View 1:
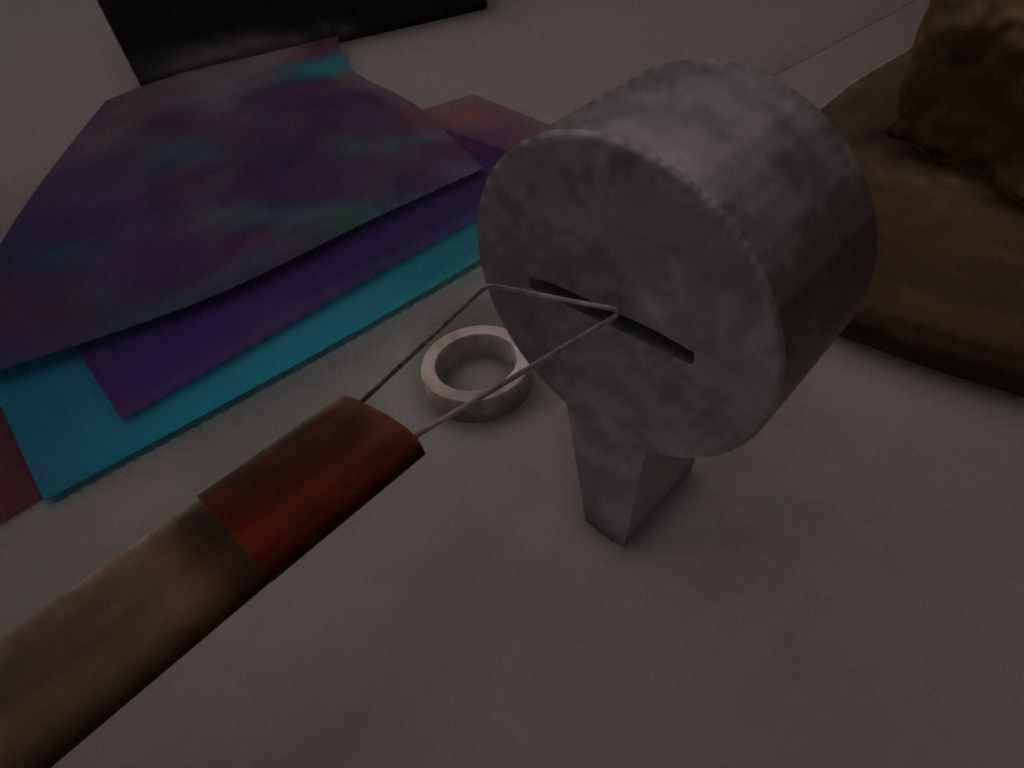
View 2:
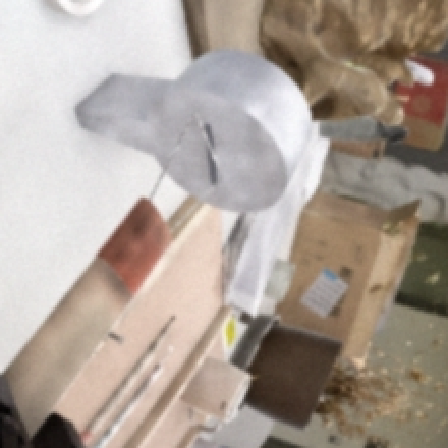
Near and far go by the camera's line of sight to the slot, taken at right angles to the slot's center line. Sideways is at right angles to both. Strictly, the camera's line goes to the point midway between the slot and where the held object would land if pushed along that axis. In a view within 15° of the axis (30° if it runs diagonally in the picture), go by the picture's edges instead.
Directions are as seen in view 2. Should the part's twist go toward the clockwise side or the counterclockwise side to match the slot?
clockwise
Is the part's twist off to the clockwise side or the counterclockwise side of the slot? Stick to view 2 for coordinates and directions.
counterclockwise
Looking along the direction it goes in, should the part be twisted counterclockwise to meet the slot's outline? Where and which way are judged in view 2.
No.
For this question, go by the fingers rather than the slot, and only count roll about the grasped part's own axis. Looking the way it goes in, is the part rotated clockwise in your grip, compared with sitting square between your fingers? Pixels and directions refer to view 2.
Yes
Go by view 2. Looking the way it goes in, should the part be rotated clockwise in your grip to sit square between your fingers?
No
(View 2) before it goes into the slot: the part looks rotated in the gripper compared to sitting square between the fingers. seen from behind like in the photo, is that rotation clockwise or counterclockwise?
clockwise
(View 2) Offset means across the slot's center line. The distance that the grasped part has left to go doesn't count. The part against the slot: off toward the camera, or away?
toward the camera
